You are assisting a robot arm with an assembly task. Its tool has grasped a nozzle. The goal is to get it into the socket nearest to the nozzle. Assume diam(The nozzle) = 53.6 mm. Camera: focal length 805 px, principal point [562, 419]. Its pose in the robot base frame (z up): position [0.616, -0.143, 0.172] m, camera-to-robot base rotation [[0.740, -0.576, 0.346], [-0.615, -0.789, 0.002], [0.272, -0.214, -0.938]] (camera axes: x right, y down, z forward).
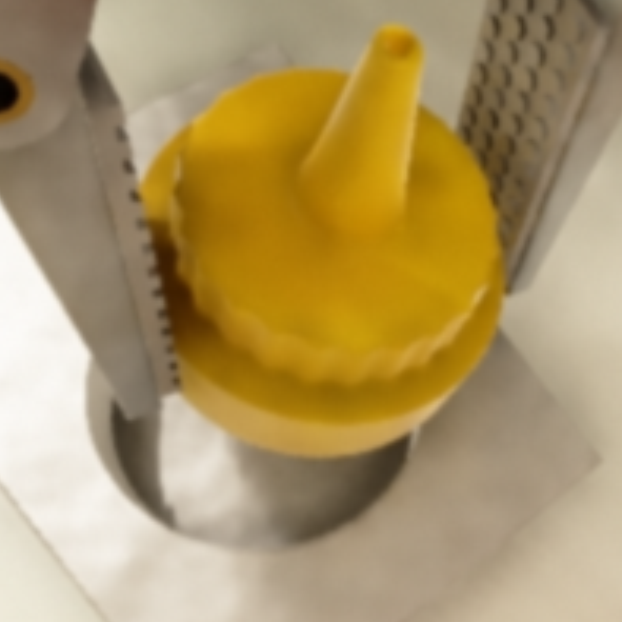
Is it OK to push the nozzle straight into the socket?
No. Swing the nozzle's tail end 8 deg left and 3 deg towards the camera, pivoting on its lower end. Shift the nozzle 10.6 mm left and 11.9 mm towards the camera. Then push it straight in.
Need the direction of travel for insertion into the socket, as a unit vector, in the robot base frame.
[0.00, 0.00, -1.00]
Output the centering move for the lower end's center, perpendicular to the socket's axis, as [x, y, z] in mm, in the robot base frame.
[-15.0, -5.6, 0.0]
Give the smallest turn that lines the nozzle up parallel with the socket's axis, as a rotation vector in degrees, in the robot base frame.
[-2, -8, 0]
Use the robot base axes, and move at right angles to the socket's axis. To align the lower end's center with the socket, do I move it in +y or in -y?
-y
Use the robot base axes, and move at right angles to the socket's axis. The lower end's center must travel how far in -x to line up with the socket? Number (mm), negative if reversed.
15.0
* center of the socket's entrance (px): [263, 388]
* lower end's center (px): [317, 303]
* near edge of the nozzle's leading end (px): [342, 456]
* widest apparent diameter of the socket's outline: 339 px
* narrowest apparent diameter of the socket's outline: 308 px
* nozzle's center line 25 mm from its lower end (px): [339, 233]
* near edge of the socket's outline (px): [285, 546]
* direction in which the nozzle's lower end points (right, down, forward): [-0.40, 0.27, 0.88]
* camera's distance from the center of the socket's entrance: 14.7 cm
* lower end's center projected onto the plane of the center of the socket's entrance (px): [317, 316]
